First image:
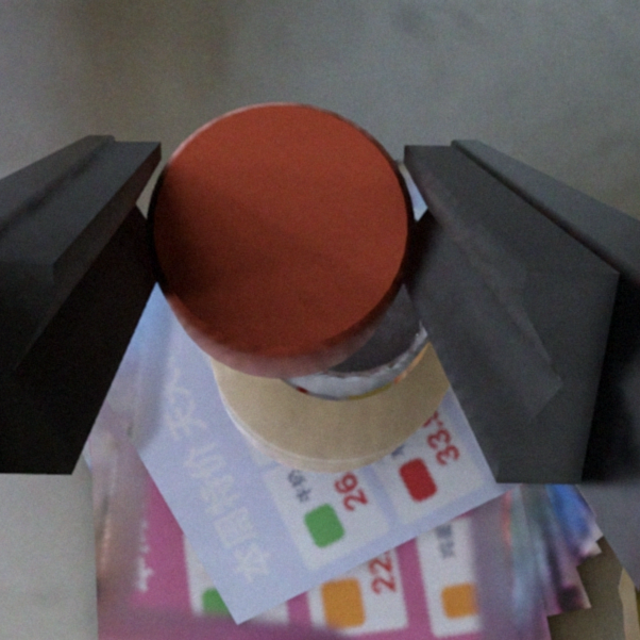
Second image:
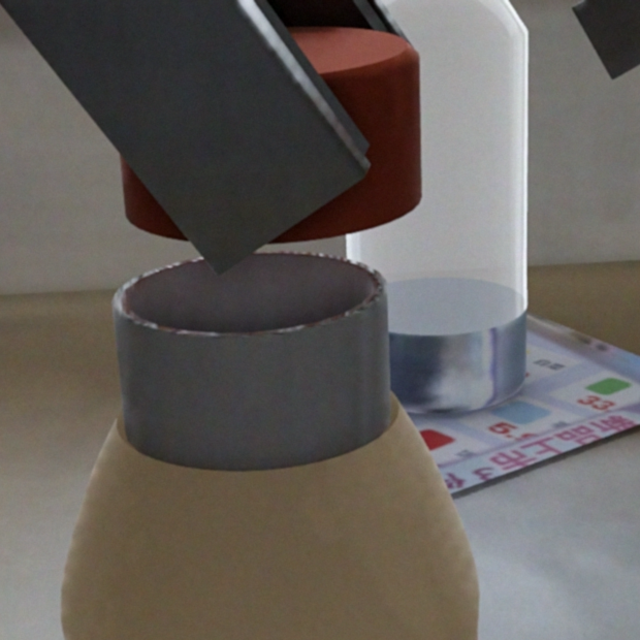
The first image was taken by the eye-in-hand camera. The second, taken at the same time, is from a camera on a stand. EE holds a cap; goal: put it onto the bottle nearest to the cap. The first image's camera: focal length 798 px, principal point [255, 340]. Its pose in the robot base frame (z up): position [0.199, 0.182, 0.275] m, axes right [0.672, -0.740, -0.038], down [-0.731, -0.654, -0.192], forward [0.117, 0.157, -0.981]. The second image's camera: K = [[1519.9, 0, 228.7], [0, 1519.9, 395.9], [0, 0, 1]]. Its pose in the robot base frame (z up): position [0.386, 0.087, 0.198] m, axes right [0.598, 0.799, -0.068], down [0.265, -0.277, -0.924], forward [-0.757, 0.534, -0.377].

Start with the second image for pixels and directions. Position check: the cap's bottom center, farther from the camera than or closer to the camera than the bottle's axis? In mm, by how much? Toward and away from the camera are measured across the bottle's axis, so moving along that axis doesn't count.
Farther, 11 mm

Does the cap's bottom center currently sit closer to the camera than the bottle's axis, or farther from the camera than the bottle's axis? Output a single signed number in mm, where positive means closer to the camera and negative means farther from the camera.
-11

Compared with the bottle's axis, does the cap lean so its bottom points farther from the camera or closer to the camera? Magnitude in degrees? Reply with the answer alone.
0 degrees
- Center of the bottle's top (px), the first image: [346, 285]
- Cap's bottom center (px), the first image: [280, 262]
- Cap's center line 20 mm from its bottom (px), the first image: [279, 222]
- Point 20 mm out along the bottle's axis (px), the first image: [355, 251]
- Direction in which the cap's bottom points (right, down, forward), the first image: [0.03, 0.20, 0.98]
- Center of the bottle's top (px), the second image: [248, 290]
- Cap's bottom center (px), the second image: [272, 200]
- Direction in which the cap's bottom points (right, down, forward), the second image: [0.06, 0.92, 0.38]
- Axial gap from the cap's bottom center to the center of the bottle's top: 9 mm
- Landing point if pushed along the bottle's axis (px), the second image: [276, 263]
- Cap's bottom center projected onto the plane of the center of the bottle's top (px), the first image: [280, 276]

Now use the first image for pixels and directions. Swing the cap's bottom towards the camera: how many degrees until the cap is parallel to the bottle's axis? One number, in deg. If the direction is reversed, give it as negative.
0
